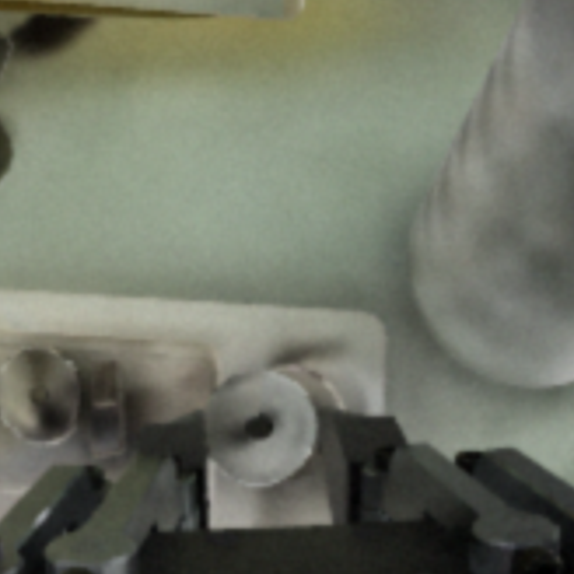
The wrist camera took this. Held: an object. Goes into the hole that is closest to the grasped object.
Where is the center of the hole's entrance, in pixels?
(288, 421)
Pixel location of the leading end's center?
(257, 430)
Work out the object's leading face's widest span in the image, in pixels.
110 px
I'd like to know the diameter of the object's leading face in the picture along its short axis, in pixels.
108 px
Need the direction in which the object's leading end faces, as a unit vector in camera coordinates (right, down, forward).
[0.01, 0.23, 0.97]
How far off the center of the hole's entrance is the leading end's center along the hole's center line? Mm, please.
Unclear when looking along the axis: roughly 0 to 11 mm. A side view would help.
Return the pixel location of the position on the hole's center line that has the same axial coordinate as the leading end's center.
(288, 419)
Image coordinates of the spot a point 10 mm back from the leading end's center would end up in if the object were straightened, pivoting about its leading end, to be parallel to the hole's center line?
(258, 422)
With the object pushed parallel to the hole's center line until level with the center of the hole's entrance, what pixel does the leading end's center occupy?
(256, 432)
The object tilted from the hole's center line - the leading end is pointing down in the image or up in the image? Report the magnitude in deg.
Up, 6°
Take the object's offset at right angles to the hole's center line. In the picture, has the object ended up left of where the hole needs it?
Yes
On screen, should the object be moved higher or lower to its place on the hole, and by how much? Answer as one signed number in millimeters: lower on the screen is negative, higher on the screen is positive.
+2.5 mm
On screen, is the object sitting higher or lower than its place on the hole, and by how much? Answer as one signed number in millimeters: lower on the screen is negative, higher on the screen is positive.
-2.5 mm
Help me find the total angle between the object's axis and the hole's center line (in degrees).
6°
